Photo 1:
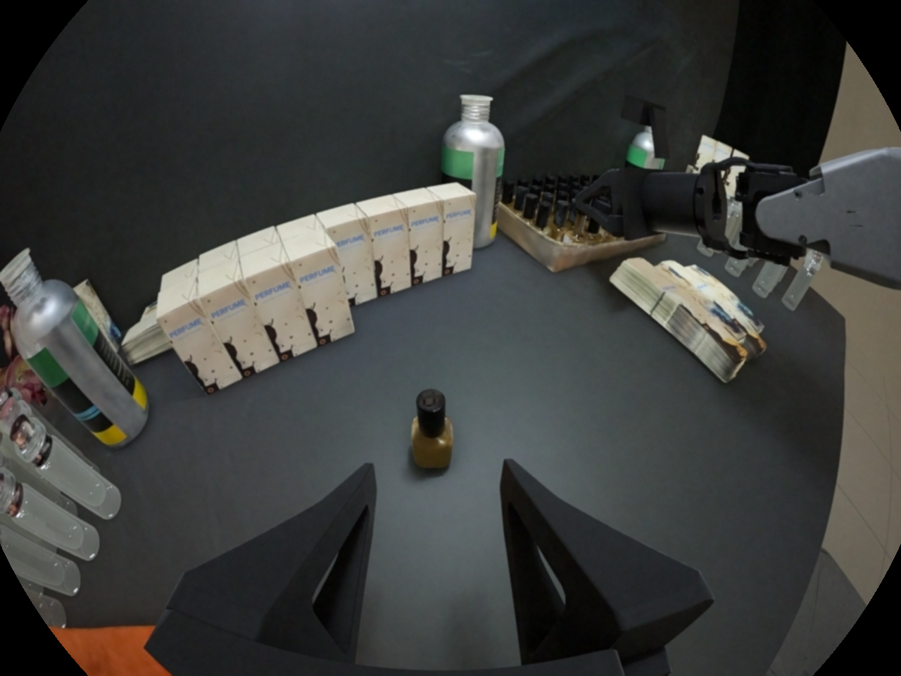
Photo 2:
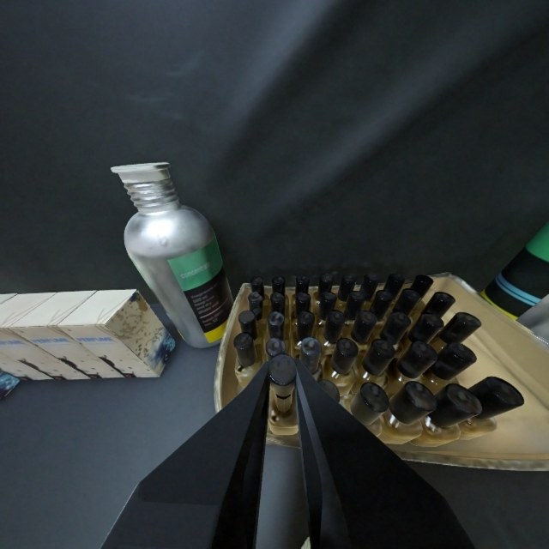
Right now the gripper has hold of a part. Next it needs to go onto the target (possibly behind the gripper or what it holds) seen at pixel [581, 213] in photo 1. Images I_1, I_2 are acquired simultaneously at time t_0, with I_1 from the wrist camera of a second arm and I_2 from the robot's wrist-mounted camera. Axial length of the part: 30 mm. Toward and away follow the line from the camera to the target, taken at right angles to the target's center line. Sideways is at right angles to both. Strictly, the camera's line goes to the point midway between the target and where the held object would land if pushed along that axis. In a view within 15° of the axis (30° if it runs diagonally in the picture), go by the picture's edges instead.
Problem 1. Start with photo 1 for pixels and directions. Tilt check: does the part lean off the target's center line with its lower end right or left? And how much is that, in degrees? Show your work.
Lower end at (581, 210)
10 mm back along its center line: (583, 203)
If it were straight, that would be at (582, 202)
The difference has a component of 1.0 px right
At about 0.86 px/mm, that's 1.0 / 0.86 = 1.2 mm
Its top leans asin(1.2 / 10) = 7° that way, so its lower end points left
So: 7° left

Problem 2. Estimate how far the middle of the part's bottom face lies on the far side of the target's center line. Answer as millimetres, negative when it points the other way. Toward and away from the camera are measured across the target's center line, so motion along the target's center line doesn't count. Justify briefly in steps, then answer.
Photo 1: lower end at (581, 210), target at (581, 213)
Photo 2: lower end at (283, 382), target at (283, 388)
Let g be the gap along the axis, d the offset away from photo 1's camera, and s the offset to the right in photo 1
s ≈ -2.1 mm
In photo 1 it looks 3.9 mm out along the axis: 0.93 g + 0.36 d = 3.9
In photo 2 it looks 0.1 mm across the axis (right is positive): 0.81 d + 0.59 s = 0.1
Solving: g = 3.6 mm, d = 1.7 mm
So: 1.7
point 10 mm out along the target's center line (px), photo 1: (583, 206)
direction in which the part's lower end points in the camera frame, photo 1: [-0.10, 0.60, 0.79]
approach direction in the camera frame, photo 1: [-0.03, 0.70, 0.71]
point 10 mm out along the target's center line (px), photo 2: (282, 382)
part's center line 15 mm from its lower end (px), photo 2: (282, 375)
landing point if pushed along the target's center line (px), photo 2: (283, 384)
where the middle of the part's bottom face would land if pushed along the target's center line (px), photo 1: (580, 212)
